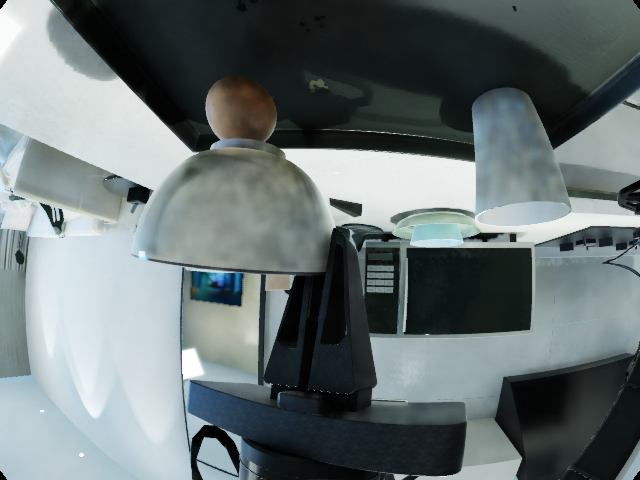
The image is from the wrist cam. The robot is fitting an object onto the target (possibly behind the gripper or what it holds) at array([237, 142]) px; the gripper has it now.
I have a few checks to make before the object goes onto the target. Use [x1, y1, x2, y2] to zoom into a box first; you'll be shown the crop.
[160, 90, 370, 300]
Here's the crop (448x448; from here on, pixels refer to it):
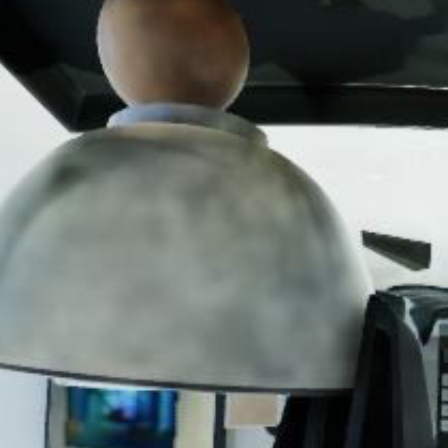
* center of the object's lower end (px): (187, 135)
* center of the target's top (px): (166, 112)
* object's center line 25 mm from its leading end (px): (175, 223)
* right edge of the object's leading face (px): (267, 147)
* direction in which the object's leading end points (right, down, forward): [0.08, -1.00, 0.05]
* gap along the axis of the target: 10.0 mm
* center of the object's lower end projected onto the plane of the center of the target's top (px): (192, 104)
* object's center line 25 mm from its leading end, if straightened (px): (176, 221)
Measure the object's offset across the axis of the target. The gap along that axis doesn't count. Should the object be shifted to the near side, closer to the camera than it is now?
No
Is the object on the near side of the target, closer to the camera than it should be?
Yes
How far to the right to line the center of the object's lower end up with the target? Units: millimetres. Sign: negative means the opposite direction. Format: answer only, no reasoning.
-7.2
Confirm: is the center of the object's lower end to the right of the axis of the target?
yes
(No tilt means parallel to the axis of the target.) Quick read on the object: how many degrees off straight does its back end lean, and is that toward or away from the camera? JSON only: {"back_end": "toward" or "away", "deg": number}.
{"back_end": "away", "deg": 6}
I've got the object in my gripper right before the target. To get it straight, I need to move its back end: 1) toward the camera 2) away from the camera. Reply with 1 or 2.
1
